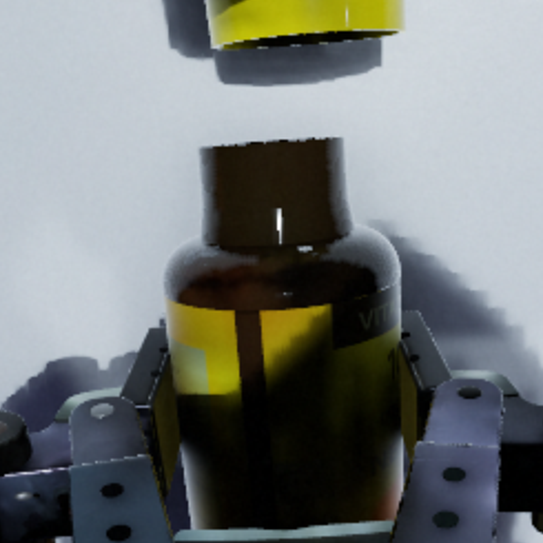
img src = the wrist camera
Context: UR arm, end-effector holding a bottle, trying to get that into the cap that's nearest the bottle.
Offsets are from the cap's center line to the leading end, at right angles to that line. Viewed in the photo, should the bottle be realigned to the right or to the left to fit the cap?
Right

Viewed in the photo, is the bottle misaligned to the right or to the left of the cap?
Left

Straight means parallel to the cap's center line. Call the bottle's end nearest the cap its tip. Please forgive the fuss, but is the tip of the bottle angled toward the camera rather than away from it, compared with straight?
No

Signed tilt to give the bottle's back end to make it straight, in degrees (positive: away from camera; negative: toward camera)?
+4°

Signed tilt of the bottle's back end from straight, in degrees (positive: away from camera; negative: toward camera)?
-4°
